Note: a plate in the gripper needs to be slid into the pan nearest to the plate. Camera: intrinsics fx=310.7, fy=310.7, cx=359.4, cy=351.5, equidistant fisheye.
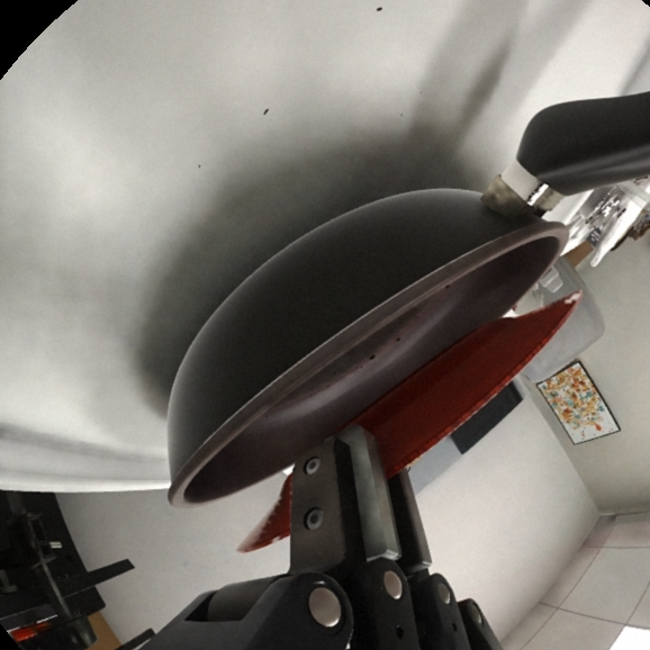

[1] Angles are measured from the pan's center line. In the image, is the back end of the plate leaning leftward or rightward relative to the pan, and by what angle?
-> Rightward, 2°
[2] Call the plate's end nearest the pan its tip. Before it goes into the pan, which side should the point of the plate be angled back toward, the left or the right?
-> It should be angled back toward the right.
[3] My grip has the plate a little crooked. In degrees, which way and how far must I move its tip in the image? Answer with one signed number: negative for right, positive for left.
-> -2°
